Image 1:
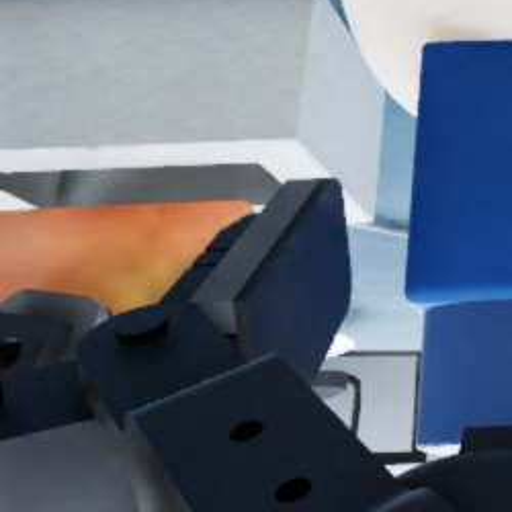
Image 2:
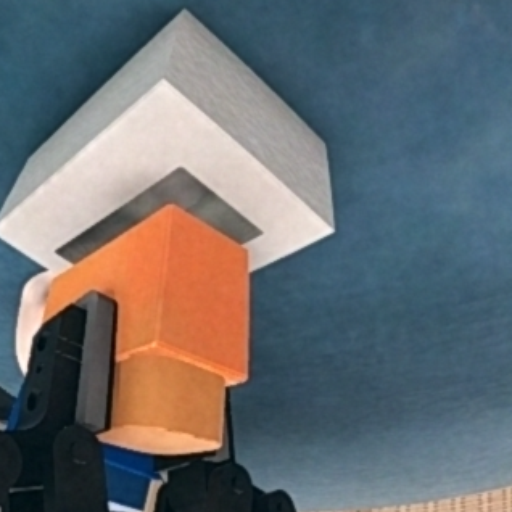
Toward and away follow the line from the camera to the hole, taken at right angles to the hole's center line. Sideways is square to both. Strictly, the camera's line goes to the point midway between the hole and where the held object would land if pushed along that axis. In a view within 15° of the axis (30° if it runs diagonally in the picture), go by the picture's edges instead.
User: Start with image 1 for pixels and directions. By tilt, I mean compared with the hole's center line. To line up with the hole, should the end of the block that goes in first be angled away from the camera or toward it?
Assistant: toward

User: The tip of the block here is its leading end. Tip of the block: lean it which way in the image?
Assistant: Left
